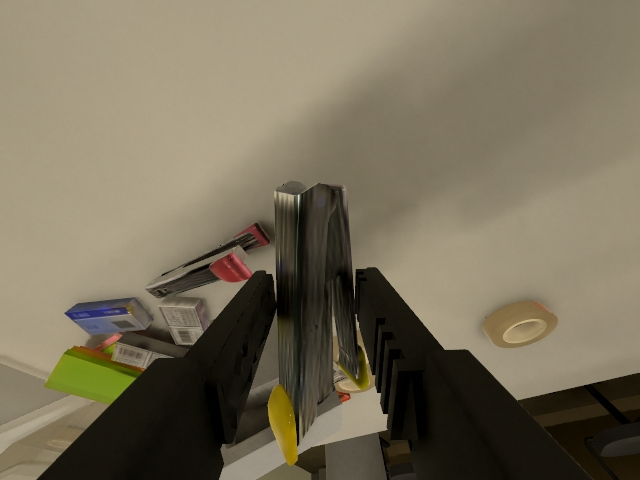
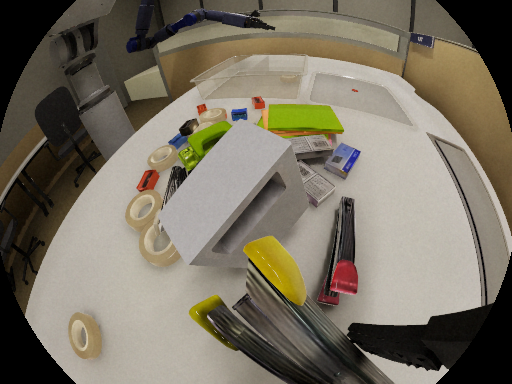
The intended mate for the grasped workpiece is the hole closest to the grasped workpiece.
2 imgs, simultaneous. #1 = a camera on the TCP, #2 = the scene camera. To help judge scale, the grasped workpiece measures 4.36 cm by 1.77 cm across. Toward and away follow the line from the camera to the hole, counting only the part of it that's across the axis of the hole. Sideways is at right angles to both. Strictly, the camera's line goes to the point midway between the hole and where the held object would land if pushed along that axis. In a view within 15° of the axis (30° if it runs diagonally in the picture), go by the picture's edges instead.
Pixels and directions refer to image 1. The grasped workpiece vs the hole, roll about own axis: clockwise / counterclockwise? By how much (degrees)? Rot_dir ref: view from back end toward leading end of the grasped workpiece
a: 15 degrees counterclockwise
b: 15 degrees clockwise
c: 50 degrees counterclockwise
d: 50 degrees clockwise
a

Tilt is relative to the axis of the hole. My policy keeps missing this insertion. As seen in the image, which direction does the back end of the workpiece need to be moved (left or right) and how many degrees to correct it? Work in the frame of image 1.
Left, 3 degrees

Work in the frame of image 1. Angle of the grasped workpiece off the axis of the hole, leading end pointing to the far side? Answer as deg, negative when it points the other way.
-8

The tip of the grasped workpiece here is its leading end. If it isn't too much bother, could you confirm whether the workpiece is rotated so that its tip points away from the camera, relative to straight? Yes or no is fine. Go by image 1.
No

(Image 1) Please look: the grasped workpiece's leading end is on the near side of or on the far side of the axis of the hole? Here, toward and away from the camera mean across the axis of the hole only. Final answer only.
near side

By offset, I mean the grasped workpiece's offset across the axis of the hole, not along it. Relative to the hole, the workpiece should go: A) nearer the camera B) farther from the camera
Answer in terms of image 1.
B
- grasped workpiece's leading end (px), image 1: (322, 401)
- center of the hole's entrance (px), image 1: (272, 401)
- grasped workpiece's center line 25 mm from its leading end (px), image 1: (320, 361)
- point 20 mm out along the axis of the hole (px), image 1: (265, 381)
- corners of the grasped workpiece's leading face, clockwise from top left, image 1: (267, 420), (345, 358), (371, 386), (288, 470)
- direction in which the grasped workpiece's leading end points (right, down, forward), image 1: [0.04, 0.93, 0.37]
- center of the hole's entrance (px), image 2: (251, 217)
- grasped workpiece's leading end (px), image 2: (225, 277)
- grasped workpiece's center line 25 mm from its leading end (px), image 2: (274, 327)
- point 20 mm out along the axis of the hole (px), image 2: (284, 245)
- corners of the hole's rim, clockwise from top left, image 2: (277, 169), (286, 187), (229, 255), (208, 251)
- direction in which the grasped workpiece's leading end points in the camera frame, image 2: [-0.68, -0.62, 0.39]
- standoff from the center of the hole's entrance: 16 mm
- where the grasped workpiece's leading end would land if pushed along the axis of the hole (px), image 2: (201, 248)
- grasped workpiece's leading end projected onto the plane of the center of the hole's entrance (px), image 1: (323, 416)
